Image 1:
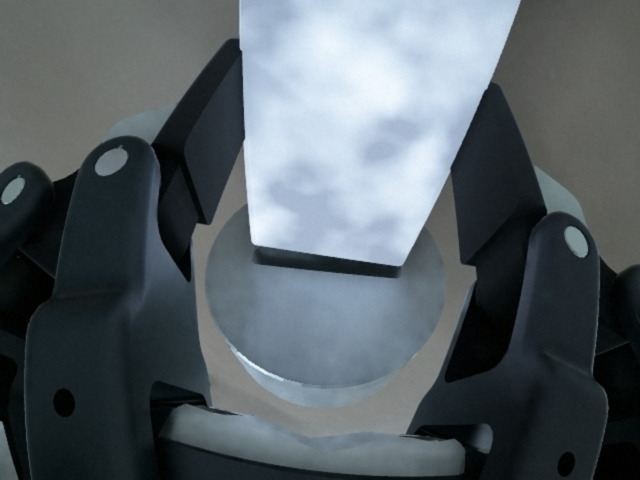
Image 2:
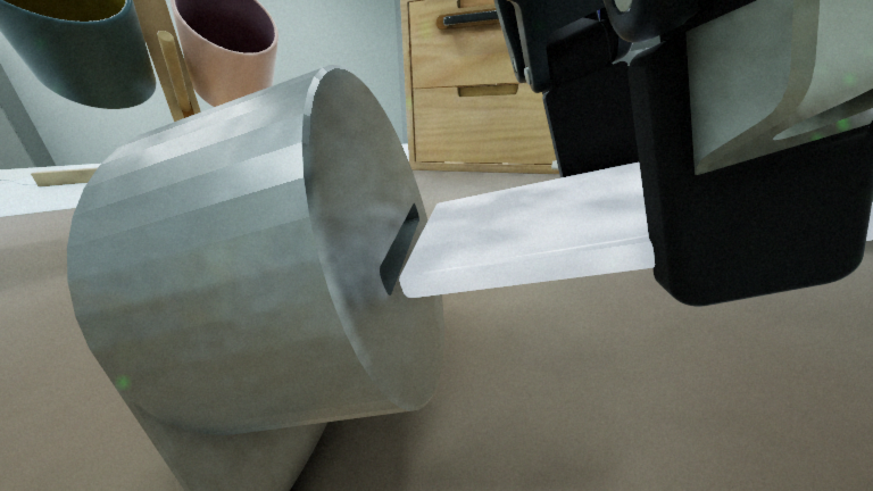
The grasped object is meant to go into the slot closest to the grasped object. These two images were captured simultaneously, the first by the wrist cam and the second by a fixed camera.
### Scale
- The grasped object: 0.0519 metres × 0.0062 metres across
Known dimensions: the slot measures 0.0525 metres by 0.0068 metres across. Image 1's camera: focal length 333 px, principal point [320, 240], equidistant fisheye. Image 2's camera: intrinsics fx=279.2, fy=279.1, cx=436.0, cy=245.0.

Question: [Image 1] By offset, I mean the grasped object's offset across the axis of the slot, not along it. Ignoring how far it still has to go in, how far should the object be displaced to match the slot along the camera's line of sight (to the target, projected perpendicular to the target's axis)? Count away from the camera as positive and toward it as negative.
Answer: -1.9 mm
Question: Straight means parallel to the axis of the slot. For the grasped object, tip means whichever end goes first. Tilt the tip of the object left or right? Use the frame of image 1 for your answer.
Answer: Right
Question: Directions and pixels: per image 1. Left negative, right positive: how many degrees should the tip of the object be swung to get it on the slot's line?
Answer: 5°
